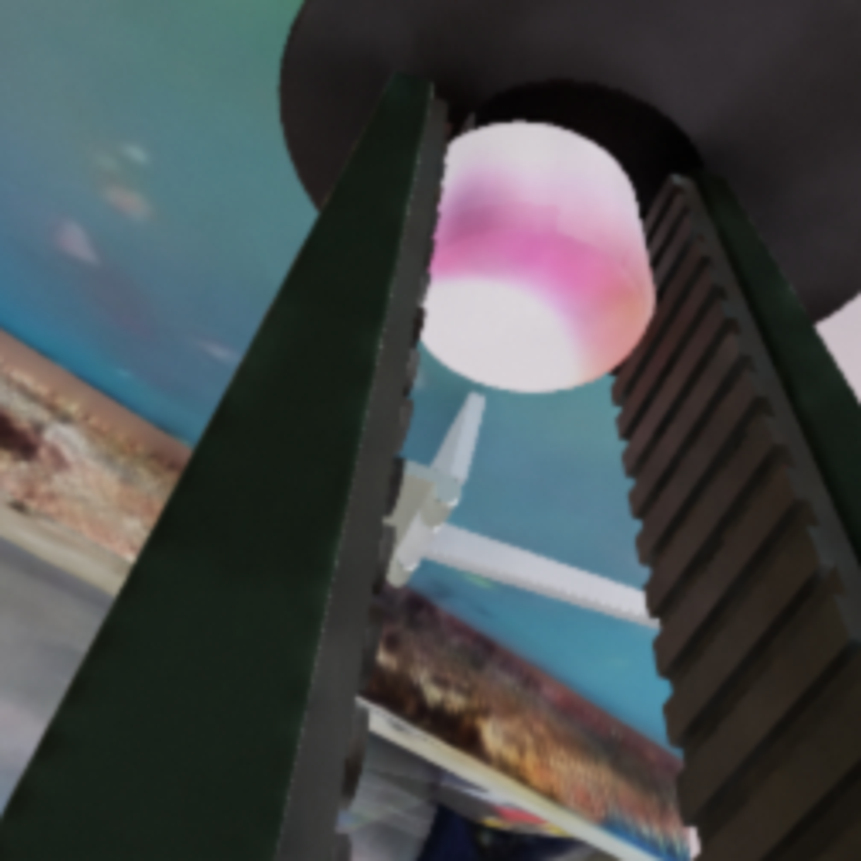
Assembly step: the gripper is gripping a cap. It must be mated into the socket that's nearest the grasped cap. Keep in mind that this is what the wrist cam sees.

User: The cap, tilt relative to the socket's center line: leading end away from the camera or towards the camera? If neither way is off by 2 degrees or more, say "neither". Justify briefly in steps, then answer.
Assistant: If it were straight, the cap would be seen about 48° from end-on
It's seen about 41° from end-on
Its back end leans 48 - 41 = 7° towards the camera, so its leading end points away from the camera
Final answer: away
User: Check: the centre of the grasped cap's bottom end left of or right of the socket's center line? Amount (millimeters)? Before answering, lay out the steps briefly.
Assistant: Leading end at [527, 213], socket at [579, 182]
Gap along the axis ≈ 6.5 mm
Pushed straight in, it lands at [536, 176]
Its miss has a component of 42.9 px left
Scale that way ≈ 7.74 px/mm
Offset = 42.9 / 7.74 = 5.5 mm
Final answer: left, 5.5 mm
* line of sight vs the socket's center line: 45 degrees
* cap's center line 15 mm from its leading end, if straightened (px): [500, 318]
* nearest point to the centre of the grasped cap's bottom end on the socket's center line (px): [572, 219]
